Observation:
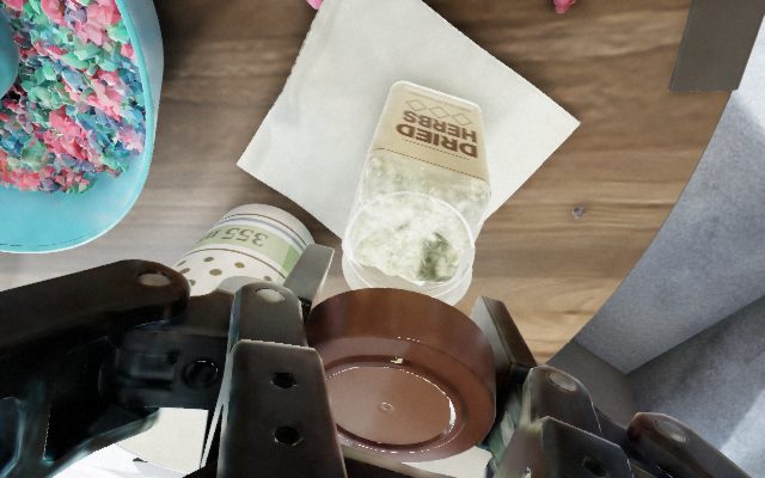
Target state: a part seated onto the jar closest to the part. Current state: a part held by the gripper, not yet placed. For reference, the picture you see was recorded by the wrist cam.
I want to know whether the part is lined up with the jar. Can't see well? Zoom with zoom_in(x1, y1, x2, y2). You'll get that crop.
zoom_in(190, 118, 550, 478)
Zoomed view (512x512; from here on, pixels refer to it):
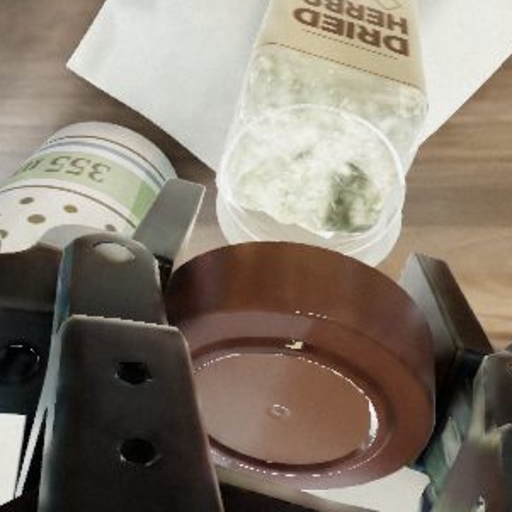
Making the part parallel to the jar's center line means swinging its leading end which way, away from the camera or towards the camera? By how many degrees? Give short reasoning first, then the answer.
If it were straight, the part would be seen about 49° from end-on
It's seen about 52° from end-on
Its tail end leans 52 - 49 = 3° away from the camera, so its leading end points towards the camera
=> away, 3 degrees
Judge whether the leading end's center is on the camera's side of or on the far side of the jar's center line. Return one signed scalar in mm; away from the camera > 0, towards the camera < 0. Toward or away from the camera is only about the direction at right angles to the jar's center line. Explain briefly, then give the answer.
Leading end at (289, 343), jar at (307, 216)
Gap along the axis ≈ 36.1 mm
Pushed straight on, it lands at (308, 205)
Its miss has a component of 10.2 px towards the camera
Scale that way ≈ 3.88 px/mm
Offset = 10.2 / 3.88 = 2.6 mm
=> -2.6
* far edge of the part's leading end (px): (278, 423)
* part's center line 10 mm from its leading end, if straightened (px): (281, 396)
